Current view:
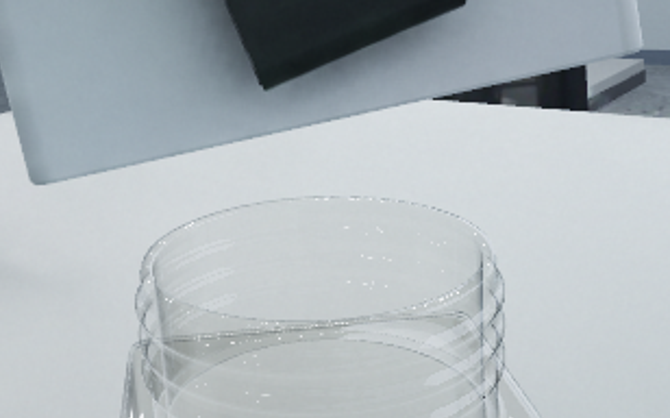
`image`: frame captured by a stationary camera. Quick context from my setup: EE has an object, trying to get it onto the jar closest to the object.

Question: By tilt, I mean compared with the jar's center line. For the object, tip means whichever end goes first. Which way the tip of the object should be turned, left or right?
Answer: It should be turned to the left.

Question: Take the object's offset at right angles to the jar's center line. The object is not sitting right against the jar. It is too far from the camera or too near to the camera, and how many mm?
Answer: Too near to the camera, by 4.4 mm.

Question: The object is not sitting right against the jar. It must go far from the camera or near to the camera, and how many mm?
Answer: Far from the camera, by 4.4 mm.

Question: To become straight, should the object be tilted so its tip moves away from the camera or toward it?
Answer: It should be tilted so its tip moves away from the camera.

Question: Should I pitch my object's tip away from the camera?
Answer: Yes.

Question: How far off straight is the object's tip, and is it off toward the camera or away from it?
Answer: 4°, toward the camera
